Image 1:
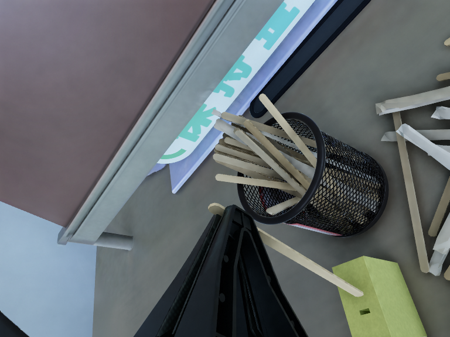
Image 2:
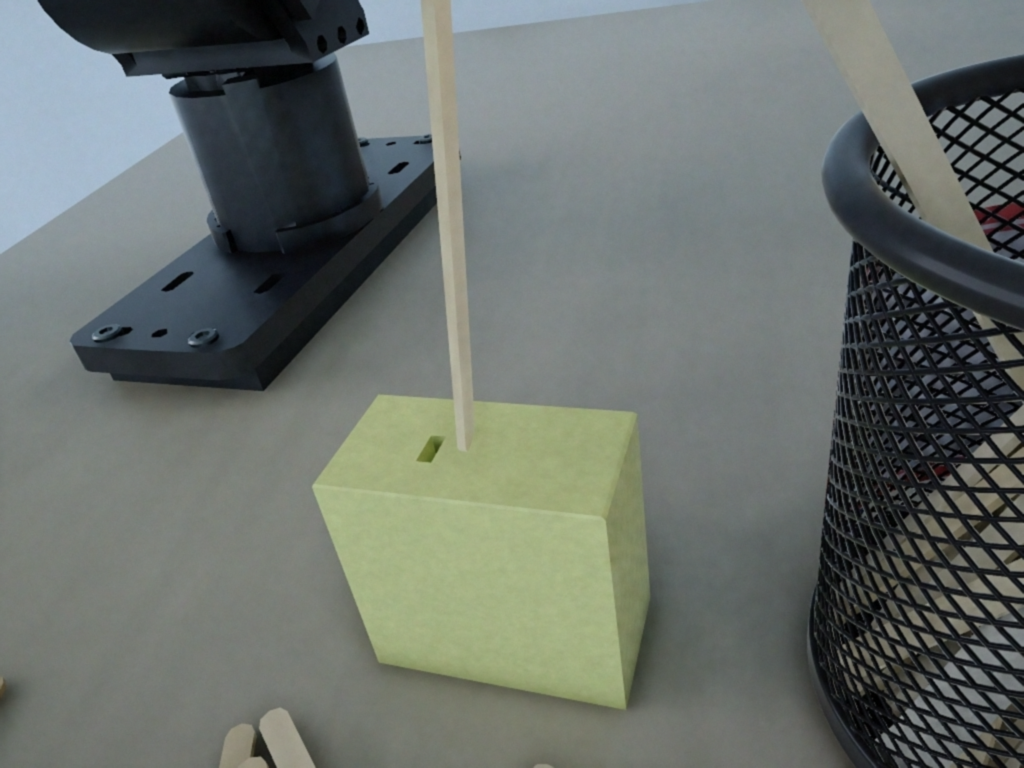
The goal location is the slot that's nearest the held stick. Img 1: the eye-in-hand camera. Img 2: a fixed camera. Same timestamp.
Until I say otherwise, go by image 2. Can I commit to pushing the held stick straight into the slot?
Not yet. Swing the held stick's rear end 5° to the left and 13° further from the camera, pivoting on its leading end. Turn it 4° clockwise, as seen from its rear end. Shift the held stick 6.1 mm to the left and 8.1 mm further from the camera. Then guide it straight in.
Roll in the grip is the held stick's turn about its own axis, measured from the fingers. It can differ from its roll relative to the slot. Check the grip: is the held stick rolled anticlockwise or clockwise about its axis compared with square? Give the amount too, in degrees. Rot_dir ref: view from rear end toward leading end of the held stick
5° anticlockwise
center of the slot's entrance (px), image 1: (364, 311)
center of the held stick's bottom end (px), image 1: (360, 295)
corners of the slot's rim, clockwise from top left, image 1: (359, 310), (368, 308), (370, 312), (360, 315)
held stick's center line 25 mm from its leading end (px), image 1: (342, 284)
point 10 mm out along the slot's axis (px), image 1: (356, 311)
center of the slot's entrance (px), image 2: (431, 448)
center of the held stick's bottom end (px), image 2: (466, 444)
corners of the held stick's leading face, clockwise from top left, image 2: (466, 433), (474, 434), (467, 456), (458, 454)
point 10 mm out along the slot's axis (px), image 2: (419, 403)
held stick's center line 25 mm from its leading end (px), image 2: (459, 333)
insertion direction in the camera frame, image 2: [0.14, 0.82, 0.56]
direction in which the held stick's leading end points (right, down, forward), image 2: [0.00, 0.70, 0.72]
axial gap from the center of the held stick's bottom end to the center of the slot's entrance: 5.2 mm
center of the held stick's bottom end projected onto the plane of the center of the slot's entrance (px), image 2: (472, 468)
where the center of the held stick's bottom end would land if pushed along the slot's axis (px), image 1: (365, 295)
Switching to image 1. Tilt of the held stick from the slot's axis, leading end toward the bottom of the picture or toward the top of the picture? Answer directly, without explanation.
down
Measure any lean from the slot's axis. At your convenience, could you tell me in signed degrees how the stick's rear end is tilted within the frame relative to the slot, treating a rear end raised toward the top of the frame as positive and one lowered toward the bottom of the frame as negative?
+13°
